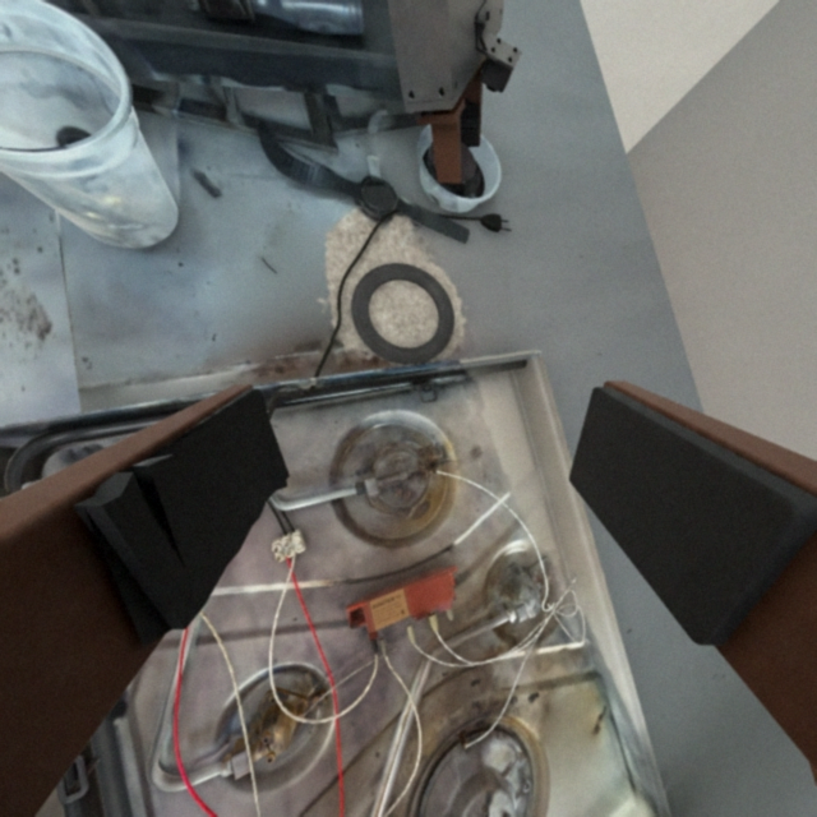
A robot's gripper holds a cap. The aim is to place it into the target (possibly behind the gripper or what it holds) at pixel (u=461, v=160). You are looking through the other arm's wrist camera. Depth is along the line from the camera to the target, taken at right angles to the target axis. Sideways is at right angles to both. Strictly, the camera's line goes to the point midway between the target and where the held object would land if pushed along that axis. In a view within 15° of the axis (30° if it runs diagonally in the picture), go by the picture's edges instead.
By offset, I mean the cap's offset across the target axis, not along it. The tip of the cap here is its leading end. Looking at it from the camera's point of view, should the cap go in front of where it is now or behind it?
behind
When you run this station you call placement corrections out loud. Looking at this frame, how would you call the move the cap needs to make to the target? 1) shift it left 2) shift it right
2
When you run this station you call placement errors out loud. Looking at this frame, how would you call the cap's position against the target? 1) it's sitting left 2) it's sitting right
1
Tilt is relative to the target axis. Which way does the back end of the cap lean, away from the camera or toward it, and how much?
Away from the camera, 4 degrees.
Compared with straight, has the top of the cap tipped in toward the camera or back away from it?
It has tipped 4 degrees back away from the camera.
